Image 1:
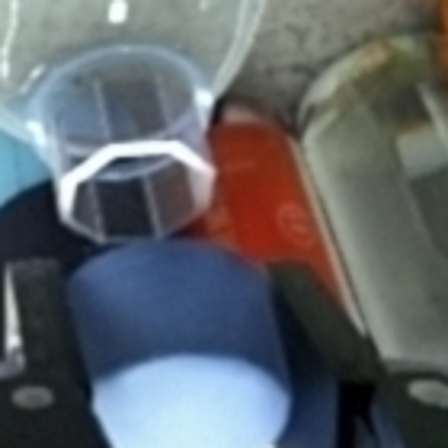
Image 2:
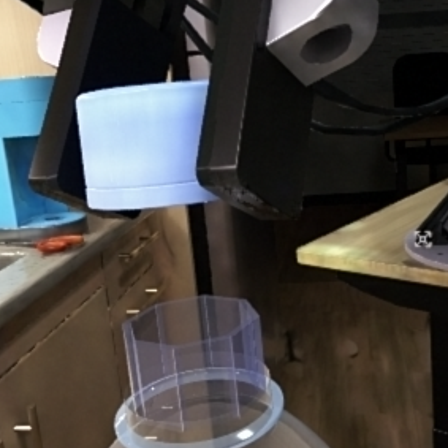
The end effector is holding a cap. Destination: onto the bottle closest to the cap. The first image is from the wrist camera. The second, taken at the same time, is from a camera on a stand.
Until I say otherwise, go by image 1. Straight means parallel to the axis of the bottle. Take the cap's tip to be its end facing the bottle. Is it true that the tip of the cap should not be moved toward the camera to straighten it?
No
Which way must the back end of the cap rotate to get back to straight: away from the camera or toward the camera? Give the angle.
Away from the camera, 4.4°
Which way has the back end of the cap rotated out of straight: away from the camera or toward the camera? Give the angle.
Toward the camera, 4.4°
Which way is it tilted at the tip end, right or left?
right
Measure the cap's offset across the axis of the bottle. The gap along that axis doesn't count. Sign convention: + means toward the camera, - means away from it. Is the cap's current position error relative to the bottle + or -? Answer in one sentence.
The error is +.
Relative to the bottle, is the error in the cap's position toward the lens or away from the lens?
Toward the lens
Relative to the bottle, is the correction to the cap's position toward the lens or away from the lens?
Away from the lens
